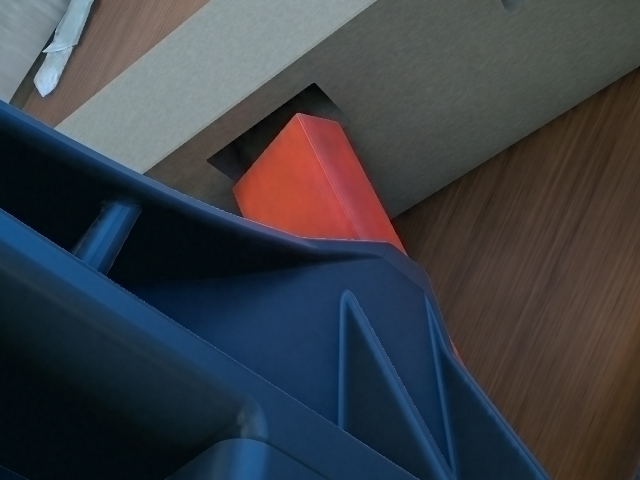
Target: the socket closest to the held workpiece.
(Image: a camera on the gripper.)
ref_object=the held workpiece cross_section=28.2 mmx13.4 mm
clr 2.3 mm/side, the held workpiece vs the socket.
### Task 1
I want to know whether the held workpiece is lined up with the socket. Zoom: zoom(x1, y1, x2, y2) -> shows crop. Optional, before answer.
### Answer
zoom(130, 0, 420, 290)
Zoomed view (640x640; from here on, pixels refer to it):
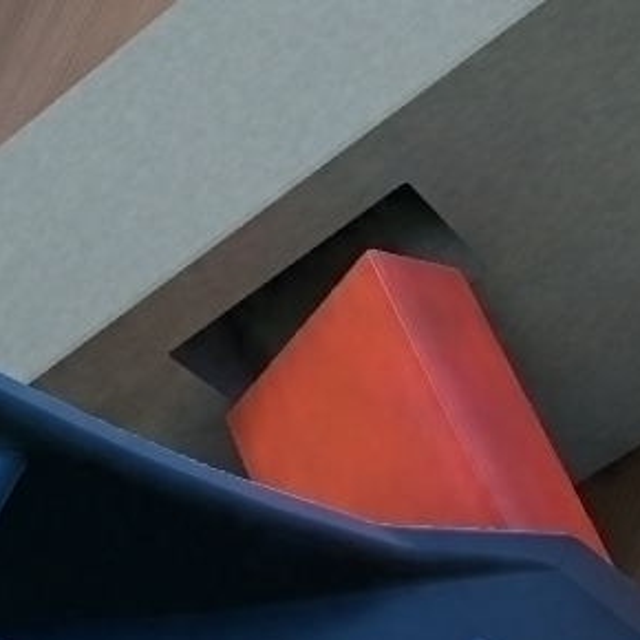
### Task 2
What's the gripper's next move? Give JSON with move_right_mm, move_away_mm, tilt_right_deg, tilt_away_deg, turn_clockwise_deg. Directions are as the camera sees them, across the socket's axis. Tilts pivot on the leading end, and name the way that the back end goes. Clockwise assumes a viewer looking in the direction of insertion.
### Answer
{"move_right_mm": 0.3, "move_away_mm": 0.3, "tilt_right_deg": -4, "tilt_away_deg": -9, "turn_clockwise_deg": 21}
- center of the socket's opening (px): (330, 311)
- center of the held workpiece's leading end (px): (339, 343)
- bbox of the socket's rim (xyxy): [166, 180, 489, 423]
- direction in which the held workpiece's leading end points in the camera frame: [-0.38, -0.83, 0.42]
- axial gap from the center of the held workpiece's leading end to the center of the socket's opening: 5.2 mm
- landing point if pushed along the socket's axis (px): (327, 310)
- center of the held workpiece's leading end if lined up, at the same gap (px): (342, 344)
